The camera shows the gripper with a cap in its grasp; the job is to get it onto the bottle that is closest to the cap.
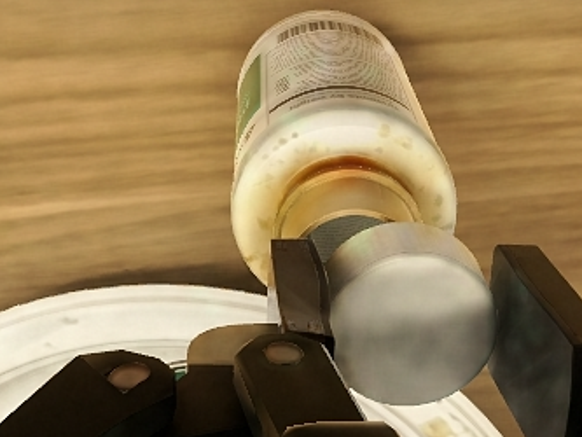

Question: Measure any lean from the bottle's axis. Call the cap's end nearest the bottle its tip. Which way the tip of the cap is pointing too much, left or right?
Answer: It points too much to the left.
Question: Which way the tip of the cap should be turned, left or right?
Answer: It should be turned to the right.
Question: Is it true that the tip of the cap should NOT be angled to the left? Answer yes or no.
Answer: yes
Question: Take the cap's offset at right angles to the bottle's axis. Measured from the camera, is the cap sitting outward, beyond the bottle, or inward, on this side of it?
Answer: Outward
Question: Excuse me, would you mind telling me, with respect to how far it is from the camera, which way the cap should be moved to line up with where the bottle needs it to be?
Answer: Nearer the camera
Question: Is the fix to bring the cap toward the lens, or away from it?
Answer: Toward the lens, 3 mm.
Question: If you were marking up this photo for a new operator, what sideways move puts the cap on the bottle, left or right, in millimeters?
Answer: Left, 6 mm
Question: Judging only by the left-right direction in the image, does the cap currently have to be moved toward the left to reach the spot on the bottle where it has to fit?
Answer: Yes
